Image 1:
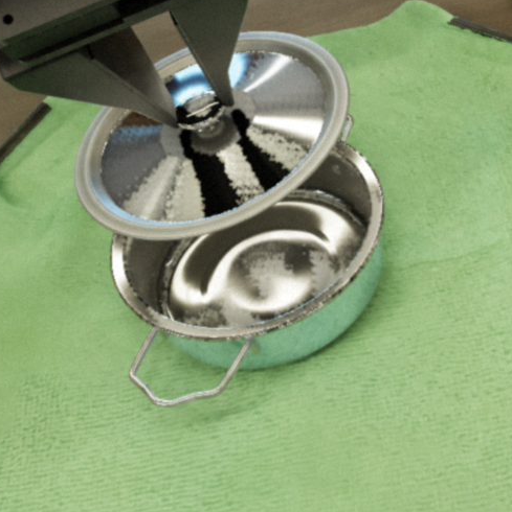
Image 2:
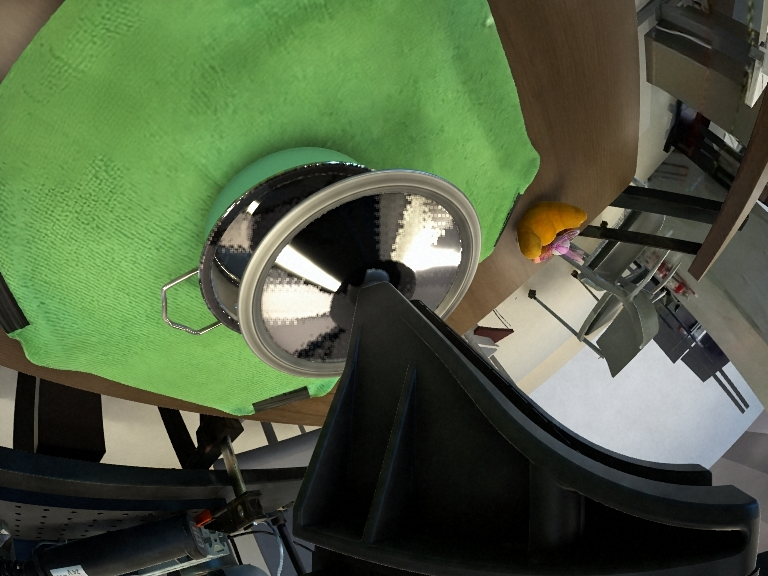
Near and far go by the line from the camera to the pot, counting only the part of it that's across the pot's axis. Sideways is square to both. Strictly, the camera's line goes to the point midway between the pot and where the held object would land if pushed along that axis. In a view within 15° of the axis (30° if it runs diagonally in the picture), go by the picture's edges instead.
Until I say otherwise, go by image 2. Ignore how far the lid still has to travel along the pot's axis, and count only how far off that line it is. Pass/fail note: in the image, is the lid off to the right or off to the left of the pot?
Off to the right

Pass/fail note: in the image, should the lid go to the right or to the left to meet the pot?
To the left

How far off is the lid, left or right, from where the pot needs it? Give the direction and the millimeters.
15 mm right

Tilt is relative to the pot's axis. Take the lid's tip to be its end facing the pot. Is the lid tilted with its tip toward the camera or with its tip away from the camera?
It's tilted 5° with its tip away from the camera.

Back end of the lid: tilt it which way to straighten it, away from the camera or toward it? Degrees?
Away from the camera, 5°

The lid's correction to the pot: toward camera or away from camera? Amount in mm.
Away from camera, 6 mm.
